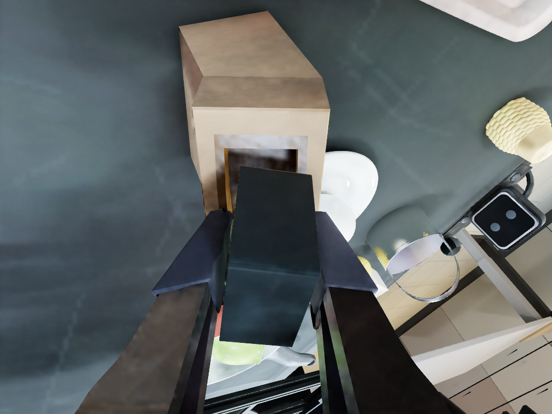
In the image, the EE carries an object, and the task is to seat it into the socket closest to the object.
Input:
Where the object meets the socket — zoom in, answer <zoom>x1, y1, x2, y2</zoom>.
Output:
<zoom>140, 130, 410, 400</zoom>
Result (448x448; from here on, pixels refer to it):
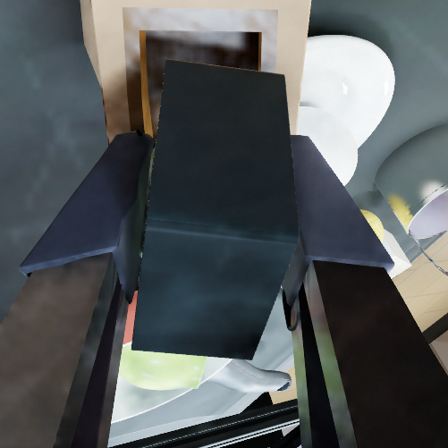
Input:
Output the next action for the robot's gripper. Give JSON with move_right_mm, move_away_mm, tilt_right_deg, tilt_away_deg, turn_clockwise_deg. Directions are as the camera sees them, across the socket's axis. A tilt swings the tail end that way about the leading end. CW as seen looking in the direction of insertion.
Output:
{"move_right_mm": -2.1, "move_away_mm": -1.5, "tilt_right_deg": 0, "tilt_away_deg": -4, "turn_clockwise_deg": -8}
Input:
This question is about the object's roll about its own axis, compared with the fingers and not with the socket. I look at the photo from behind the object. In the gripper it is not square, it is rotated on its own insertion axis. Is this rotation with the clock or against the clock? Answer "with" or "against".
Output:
with
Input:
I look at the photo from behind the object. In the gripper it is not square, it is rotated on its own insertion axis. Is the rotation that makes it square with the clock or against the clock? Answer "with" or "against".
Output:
against
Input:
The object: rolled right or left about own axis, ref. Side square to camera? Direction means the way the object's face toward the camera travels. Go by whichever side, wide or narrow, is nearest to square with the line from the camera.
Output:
right
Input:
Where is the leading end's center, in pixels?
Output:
(211, 136)
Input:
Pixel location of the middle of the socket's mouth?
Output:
(201, 114)
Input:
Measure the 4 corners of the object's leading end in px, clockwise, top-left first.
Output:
(166, 54), (284, 69), (247, 202), (149, 191)
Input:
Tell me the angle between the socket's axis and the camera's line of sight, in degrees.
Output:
38°
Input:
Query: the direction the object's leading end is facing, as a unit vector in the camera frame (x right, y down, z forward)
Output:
[0.01, -0.69, 0.73]
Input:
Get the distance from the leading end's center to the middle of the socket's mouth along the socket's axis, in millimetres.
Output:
5 mm
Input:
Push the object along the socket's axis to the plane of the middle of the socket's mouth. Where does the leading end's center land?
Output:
(211, 120)
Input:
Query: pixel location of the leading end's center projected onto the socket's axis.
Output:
(200, 129)
